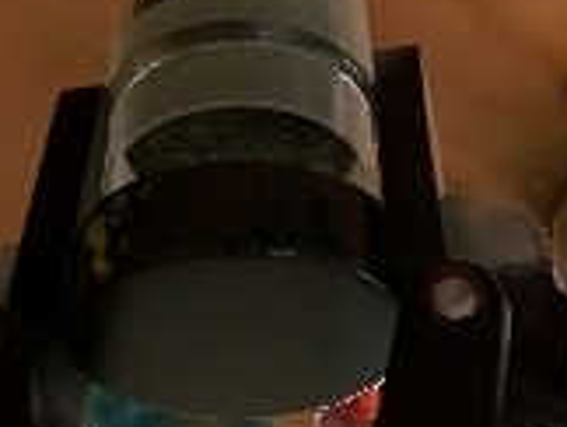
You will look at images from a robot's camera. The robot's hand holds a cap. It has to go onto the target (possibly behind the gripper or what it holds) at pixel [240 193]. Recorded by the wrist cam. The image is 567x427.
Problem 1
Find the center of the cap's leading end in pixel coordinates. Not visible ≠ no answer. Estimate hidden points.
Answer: (239, 254)

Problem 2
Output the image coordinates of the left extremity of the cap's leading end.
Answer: (74, 254)

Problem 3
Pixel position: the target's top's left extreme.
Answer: (102, 193)

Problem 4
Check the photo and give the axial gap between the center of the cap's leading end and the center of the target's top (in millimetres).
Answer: 11.8 mm

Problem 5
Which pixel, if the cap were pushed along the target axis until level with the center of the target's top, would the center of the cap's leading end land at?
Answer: (240, 181)

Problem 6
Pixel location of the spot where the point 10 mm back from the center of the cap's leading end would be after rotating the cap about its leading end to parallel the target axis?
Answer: (238, 324)

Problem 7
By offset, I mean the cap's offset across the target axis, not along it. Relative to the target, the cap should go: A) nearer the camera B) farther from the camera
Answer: B

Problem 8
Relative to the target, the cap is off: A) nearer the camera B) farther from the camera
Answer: A

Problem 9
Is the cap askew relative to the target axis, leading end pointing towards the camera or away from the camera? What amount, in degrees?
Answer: towards, 4 degrees

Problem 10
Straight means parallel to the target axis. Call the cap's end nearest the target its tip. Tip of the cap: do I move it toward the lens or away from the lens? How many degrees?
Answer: Away from the lens, 4°
